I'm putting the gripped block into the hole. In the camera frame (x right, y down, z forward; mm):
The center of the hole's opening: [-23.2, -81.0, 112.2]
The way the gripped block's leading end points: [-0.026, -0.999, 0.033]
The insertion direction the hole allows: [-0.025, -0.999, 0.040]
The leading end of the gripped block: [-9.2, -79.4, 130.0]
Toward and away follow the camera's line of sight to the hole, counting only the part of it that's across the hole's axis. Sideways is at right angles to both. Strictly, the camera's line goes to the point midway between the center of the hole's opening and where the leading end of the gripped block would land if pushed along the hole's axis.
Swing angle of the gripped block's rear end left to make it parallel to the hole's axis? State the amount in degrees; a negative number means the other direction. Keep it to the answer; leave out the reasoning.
0
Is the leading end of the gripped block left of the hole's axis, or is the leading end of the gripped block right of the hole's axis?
Right
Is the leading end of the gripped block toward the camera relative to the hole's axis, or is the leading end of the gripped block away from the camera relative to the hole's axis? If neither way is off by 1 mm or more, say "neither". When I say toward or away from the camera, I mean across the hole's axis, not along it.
Away
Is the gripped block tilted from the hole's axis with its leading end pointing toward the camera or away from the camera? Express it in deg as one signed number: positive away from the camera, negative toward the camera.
0
